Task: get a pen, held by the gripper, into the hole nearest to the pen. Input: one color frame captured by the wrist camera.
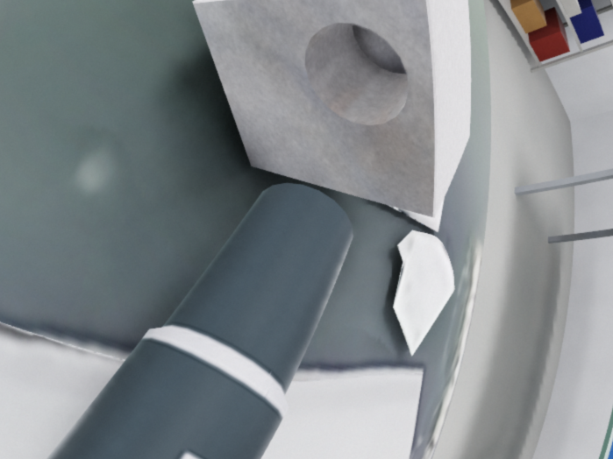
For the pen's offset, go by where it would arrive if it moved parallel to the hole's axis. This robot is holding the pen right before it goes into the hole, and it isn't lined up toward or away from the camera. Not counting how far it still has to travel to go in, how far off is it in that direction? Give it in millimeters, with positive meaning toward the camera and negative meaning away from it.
-13.4 mm
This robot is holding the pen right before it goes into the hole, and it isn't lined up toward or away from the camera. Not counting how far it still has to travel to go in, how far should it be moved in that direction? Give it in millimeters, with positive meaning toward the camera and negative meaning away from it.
+13.4 mm
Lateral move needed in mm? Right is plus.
-10.8 mm
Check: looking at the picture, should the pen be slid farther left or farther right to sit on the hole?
Farther left
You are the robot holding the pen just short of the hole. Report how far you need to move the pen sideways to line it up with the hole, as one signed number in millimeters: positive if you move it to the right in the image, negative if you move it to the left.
-10.8 mm
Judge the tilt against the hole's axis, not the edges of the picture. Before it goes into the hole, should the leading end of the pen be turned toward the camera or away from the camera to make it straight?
toward
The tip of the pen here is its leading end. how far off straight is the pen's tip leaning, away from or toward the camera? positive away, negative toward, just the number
+11°
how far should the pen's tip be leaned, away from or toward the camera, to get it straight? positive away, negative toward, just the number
-11°
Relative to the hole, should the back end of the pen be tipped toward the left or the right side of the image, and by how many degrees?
Toward the left side, 7 degrees
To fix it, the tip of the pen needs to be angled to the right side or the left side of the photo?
It needs to be angled to the right side.
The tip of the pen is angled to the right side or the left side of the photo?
It is angled to the left side.
